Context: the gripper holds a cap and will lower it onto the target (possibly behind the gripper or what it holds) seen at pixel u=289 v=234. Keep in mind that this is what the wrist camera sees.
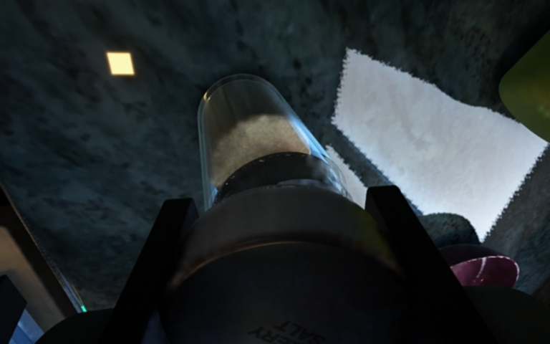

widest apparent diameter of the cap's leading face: 208 px
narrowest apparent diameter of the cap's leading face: 151 px
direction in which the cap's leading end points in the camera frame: [-0.02, -0.47, 0.88]
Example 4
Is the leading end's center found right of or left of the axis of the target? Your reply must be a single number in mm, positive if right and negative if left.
-4.5
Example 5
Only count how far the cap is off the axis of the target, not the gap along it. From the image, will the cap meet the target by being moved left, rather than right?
No
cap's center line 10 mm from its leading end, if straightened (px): x=296, y=314
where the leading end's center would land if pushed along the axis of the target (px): x=268, y=225
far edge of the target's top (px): x=302, y=274
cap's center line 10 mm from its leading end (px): x=285, y=312
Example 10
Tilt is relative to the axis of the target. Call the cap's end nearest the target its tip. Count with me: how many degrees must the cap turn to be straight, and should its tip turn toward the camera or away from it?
11 degrees, toward the camera.
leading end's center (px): x=282, y=271
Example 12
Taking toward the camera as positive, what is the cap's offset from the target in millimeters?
6.6 mm
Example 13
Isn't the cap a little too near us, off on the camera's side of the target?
Yes
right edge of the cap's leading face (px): x=386, y=248
